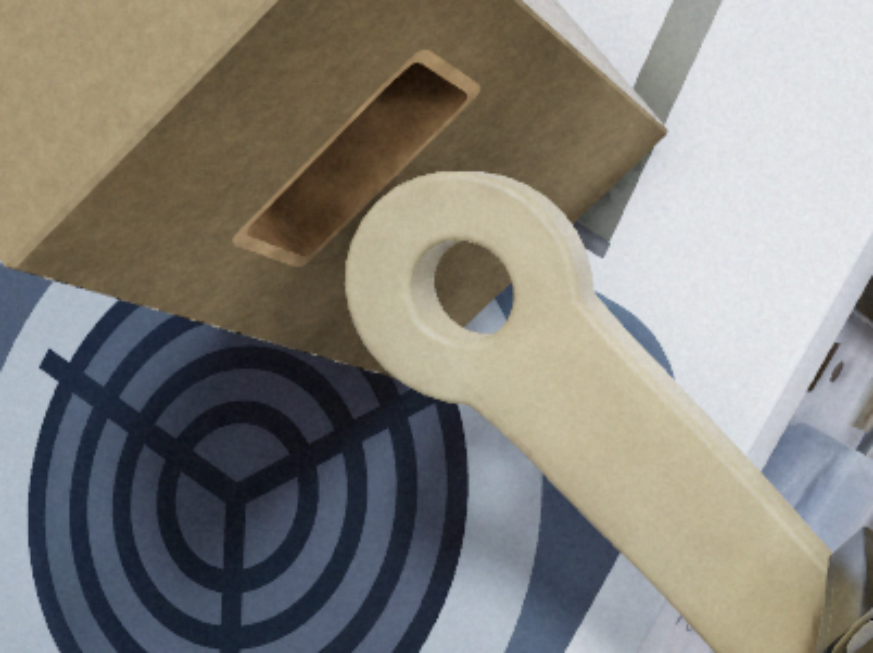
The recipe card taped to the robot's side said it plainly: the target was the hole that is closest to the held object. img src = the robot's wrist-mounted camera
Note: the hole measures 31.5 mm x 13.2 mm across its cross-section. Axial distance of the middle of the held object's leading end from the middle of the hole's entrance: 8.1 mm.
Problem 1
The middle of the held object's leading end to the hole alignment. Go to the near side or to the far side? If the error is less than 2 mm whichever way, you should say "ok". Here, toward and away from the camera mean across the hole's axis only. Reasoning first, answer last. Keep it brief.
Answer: Leading end at (387, 202), hole at (358, 163)
Gap along the axis ≈ 8.1 mm
Pushed straight in, it lands at (353, 157)
Its miss has a component of 7.4 px to the near side
Scale that way ≈ 4.89 px/mm
Offset = 7.4 / 4.89 = 1.5 mm
Final answer: ok

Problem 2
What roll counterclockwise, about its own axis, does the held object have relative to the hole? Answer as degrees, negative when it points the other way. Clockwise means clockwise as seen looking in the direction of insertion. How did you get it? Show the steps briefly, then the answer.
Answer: Across its leading end, its midline runs from (354, 235) to (421, 168)
Matched to the hole, that would run from (353, 235) to (421, 168)
So it's rolled about 1° counterclockwise
Final answer: 1

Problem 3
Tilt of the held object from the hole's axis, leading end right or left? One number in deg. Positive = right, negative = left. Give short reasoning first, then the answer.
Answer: Leading end at (387, 202)
50 mm back along its center line: (662, 487)
If it were straight, that would be at (615, 500)
The difference has a component of 47.5 px right
At about 8.14 px/mm, that's 47.5 / 8.14 = 5.8 mm
Its back end leans asin(5.8 / 50) = 7° that way, so its leading end points left
Final answer: -7

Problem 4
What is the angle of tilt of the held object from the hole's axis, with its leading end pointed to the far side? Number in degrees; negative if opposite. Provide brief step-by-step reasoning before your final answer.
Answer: If it were straight, the held object would be seen about 56° from end-on
It's seen about 78° from end-on
Its back end leans 78 - 56 = 22° to the far side, so its leading end points to the near side
Final answer: -22

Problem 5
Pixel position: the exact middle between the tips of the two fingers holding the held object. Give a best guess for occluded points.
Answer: (831, 651)

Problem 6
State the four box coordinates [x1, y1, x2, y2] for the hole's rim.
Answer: [239, 58, 471, 258]
